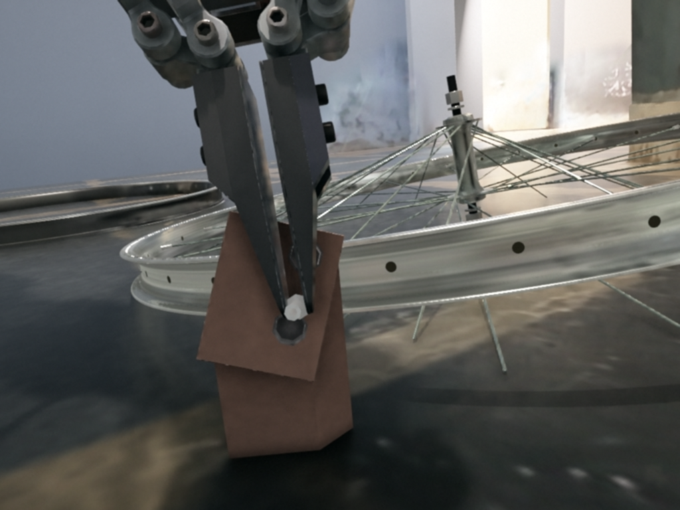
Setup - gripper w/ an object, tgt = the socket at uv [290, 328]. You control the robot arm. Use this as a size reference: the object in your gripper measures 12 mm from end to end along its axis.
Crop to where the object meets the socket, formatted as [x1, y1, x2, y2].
[230, 230, 380, 380]
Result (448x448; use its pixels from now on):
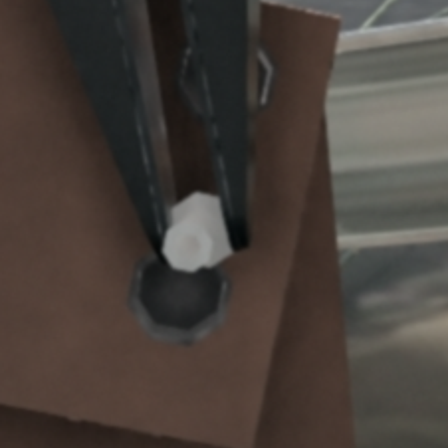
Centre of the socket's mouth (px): [179, 293]
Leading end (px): [205, 227]
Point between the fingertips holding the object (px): [210, 277]
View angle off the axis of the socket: 6 degrees
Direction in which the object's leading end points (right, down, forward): [0.02, -0.02, 1.00]
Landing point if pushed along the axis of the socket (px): [202, 214]

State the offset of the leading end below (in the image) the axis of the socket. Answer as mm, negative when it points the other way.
-8

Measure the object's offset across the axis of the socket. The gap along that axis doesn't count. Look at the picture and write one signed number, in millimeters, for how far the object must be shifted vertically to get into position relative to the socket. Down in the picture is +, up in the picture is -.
+8 mm

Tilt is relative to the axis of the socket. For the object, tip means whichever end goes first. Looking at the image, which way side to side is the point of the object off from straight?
Right

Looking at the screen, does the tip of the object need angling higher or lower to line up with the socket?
Lower

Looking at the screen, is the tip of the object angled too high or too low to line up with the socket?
Too high
